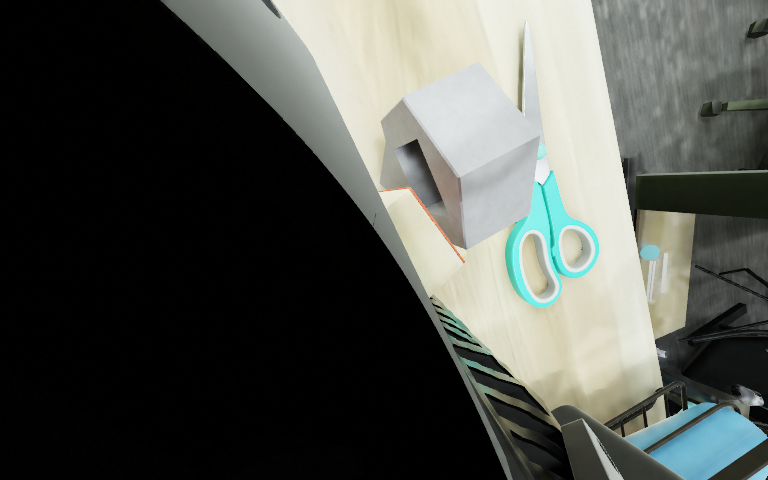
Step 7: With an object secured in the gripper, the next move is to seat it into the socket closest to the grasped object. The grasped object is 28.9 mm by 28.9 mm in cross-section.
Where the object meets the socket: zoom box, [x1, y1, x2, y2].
[350, 80, 680, 410]
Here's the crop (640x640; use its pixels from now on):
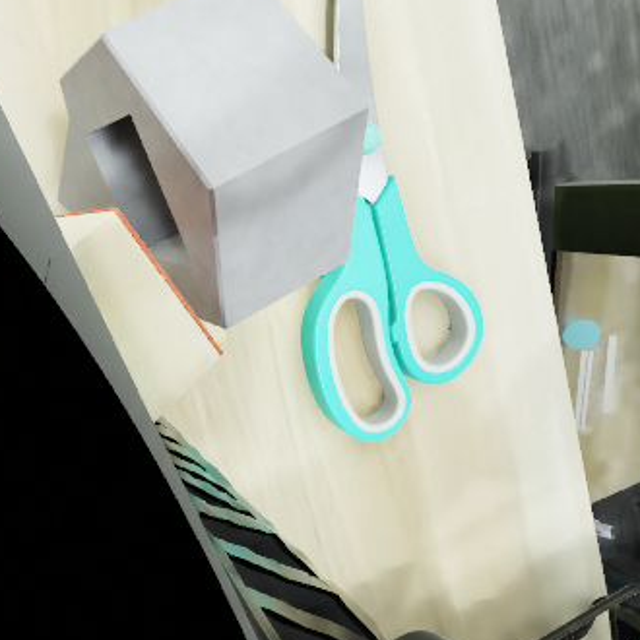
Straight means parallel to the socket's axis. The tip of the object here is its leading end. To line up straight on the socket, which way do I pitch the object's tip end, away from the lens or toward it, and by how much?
Toward the lens, 3°
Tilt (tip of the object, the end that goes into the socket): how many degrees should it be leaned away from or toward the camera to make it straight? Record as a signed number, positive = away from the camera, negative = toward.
-3°
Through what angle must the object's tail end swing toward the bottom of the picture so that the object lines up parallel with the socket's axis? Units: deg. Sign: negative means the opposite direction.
-14
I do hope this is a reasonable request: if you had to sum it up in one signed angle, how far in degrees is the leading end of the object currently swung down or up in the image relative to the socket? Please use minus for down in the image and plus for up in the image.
+14°
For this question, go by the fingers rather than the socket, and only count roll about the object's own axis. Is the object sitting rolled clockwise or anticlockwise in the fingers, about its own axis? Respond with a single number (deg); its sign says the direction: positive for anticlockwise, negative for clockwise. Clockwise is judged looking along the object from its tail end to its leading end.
0
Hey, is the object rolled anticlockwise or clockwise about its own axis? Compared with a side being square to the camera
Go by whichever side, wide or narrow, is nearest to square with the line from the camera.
clockwise
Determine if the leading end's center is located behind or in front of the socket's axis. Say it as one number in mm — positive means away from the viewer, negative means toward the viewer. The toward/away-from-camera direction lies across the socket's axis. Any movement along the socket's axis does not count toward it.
-23
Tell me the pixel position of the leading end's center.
(132, 277)
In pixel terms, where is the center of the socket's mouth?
(134, 195)
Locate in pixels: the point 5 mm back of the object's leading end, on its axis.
(111, 297)
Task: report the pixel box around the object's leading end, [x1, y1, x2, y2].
[56, 206, 225, 354]
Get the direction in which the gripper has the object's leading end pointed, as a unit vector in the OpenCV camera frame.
[0.73, -0.66, 0.16]
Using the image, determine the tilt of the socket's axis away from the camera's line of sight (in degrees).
71 degrees
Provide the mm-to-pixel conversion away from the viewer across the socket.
1.5
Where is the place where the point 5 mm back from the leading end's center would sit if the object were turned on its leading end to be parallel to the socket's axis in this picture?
(107, 291)
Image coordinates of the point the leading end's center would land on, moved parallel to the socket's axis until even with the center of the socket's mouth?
(204, 239)
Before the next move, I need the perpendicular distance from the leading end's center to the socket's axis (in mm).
27 mm
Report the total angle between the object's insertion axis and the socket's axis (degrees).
14 degrees
